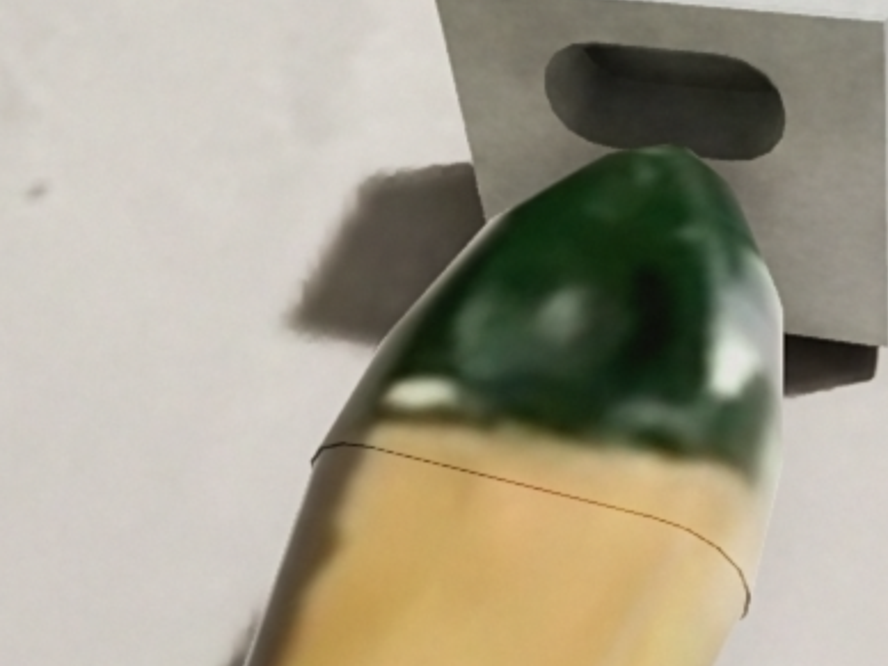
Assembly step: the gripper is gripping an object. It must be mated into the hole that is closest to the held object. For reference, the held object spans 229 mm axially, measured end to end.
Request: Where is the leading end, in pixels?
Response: (678, 158)
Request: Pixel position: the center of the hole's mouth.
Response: (662, 102)
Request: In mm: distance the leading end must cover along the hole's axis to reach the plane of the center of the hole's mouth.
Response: 3.3 mm
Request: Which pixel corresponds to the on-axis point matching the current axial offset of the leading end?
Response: (654, 125)
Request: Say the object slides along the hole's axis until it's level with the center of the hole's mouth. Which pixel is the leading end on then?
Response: (685, 135)
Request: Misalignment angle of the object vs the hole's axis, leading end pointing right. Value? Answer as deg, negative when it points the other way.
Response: 4
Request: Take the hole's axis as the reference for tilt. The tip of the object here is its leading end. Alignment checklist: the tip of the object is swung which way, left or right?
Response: right
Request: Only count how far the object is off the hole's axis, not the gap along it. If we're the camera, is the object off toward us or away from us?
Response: away from us
